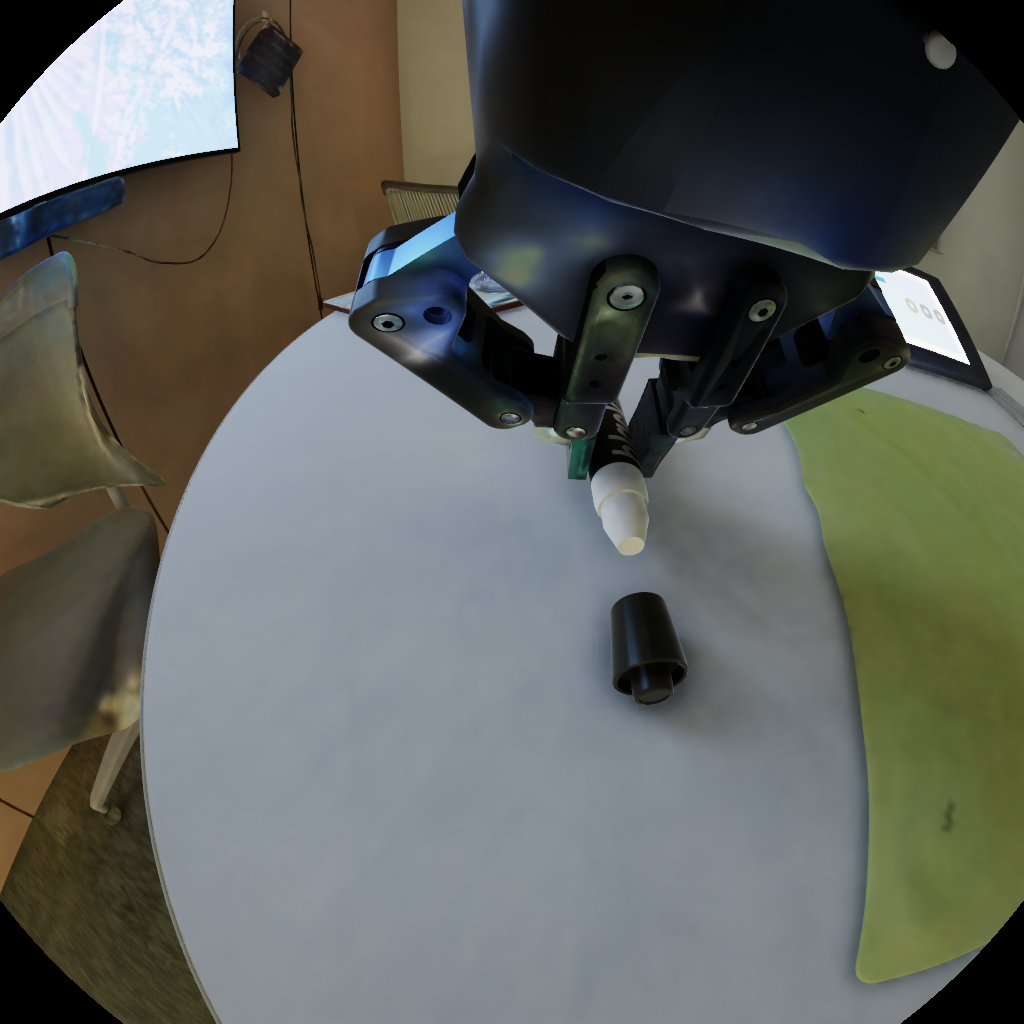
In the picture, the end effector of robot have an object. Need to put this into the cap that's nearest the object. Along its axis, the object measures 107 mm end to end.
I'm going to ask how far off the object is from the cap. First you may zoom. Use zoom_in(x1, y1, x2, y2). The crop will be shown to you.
zoom_in(490, 370, 760, 640)
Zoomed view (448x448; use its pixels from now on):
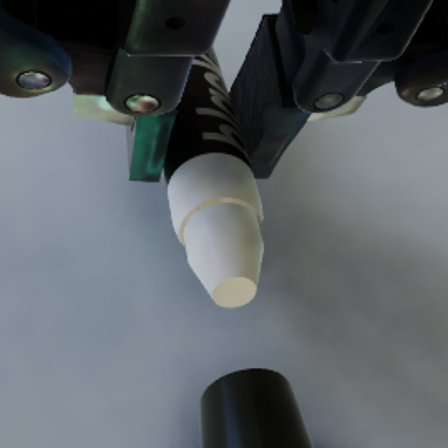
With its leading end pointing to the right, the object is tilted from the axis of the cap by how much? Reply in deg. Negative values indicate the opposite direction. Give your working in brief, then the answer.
Leading end at [234, 292]
50 mm back along its center line: [196, 127]
If it were straight, that would be at [193, 134]
The difference has a component of 4.8 px to the right
At about 4.38 px/mm, that's 4.8 / 4.38 = 1.1 mm
Its tail end leans asin(1.1 / 50) = 1° that way, so its leading end points to the left
Final answer: -1
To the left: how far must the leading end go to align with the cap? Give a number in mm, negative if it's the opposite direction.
+2.0
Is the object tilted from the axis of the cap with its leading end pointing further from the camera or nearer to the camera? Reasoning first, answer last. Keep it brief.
Leading end at [234, 292]
50 mm back along its center line: [196, 127]
If it were straight, that would be at [193, 134]
The difference has a component of 6.4 px nearer to the camera
At about 3.64 px/mm, that's 6.4 / 3.64 = 1.8 mm
Its tail end leans asin(1.8 / 50) = 2° that way, so its leading end points further from the camera
Final answer: further
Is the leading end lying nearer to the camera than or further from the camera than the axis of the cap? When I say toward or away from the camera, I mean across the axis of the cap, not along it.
nearer
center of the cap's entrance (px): [245, 397]
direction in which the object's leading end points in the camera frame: [-0.03, 0.69, -0.73]
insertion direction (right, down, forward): [-0.02, 0.66, -0.75]
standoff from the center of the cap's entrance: 15.9 mm
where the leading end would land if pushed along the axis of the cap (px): [250, 363]
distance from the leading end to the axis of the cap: 9.3 mm
